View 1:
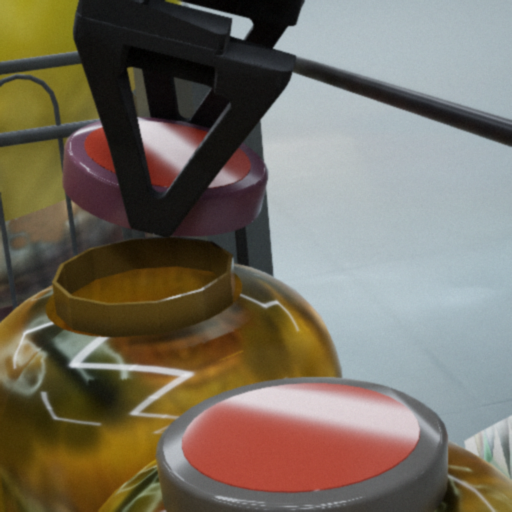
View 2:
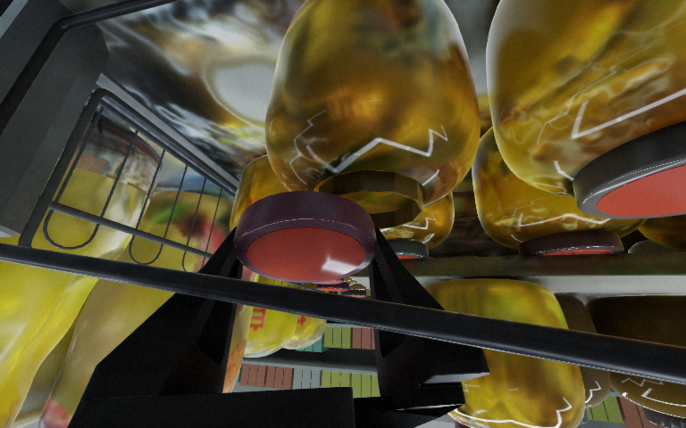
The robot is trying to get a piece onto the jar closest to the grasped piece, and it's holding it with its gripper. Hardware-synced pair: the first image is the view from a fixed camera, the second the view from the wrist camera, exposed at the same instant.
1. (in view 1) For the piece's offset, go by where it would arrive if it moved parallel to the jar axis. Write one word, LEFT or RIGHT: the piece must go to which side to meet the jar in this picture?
LEFT
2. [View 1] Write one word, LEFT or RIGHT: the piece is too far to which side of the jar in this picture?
RIGHT
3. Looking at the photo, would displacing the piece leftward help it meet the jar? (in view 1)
Yes
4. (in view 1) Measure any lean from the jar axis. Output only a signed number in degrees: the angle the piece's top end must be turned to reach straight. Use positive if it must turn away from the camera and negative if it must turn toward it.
6
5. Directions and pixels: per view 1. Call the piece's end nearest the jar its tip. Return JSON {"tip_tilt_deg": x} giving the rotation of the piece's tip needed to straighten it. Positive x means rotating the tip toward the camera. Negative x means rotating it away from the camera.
{"tip_tilt_deg": 6}
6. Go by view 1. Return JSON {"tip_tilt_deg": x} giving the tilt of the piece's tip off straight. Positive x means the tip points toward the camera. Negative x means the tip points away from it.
{"tip_tilt_deg": -6}
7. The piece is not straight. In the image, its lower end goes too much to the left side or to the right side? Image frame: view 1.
left
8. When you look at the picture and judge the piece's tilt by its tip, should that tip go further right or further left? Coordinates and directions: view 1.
The tip should go further right.
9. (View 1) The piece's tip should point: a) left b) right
b
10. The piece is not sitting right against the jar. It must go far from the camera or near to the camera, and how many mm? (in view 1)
Near to the camera, by 34 mm.
